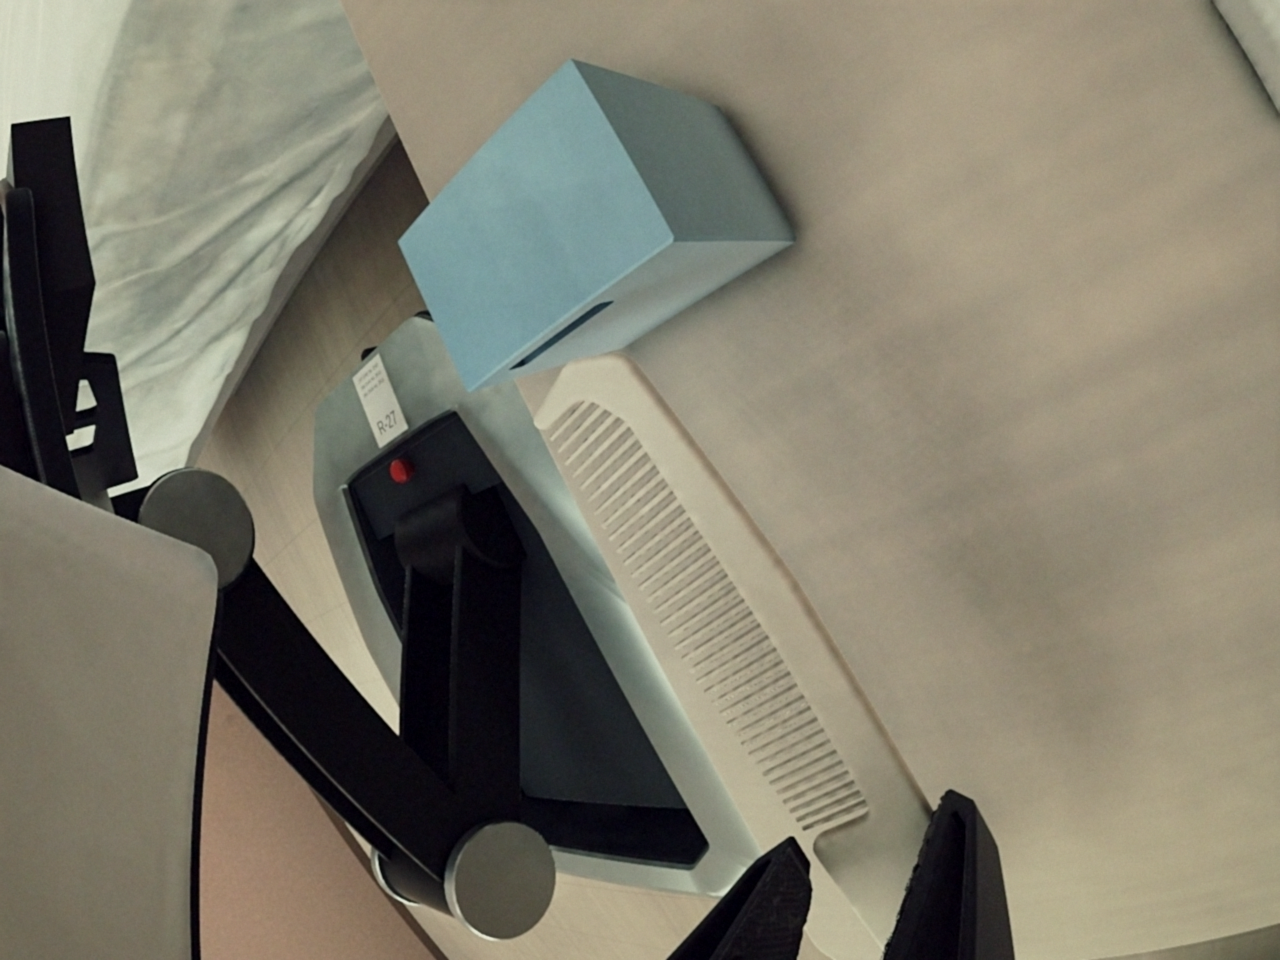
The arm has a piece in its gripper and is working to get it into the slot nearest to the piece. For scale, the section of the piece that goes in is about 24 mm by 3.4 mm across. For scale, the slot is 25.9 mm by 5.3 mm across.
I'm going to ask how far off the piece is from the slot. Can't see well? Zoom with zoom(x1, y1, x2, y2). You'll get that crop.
zoom(370, 220, 950, 800)
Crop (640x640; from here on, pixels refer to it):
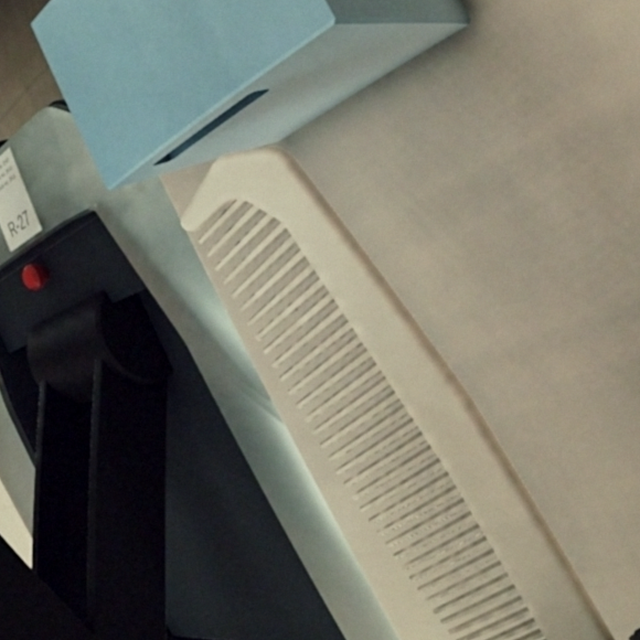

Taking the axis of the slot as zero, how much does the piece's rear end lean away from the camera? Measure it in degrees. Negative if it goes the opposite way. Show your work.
Leading end at (219, 158)
50 mm back along its center line: (389, 431)
If it were straight, that would be at (362, 441)
The difference has a component of 4.9 px towards the camera
At about 1.7 px/mm, that's 4.9 / 1.7 = 2.9 mm
Its rear end leans asin(2.9 / 50) = 3° that way, so its leading end points away from the camera
Answer: -3

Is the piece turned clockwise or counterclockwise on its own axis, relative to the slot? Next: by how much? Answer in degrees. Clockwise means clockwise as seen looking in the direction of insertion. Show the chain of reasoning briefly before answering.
Across its leading end, its midline runs from (200, 174) to (239, 142)
Matched to the slot, that would run from (202, 173) to (237, 142)
So it's rolled about 9° clockwise
Answer: 9° clockwise

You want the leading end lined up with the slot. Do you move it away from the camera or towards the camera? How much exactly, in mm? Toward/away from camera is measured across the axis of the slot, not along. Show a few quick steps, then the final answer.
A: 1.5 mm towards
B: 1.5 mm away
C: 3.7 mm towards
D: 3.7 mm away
Leading end at (219, 158), slot at (207, 129)
Gap along the axis ≈ 5.8 mm
Pushed straight in, it lands at (203, 126)
Its miss has a component of 4.7 px towards the camera
Scale that way ≈ 1.28 px/mm
Offset = 4.7 / 1.28 = 3.7 mm
Answer: D
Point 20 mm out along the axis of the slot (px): (263, 239)
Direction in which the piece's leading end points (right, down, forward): [-0.53, -0.85, 0.01]
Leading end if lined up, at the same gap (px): (223, 160)
